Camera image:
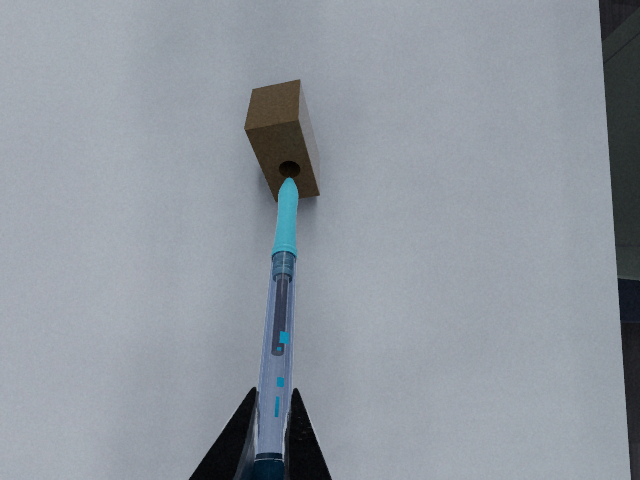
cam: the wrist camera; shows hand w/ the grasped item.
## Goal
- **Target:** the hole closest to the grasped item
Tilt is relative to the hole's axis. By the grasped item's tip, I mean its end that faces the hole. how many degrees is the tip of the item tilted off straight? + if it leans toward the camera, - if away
-4°
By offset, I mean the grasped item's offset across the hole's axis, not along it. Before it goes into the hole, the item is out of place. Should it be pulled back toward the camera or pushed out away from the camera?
Pushed out
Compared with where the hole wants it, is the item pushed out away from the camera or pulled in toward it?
Pulled in
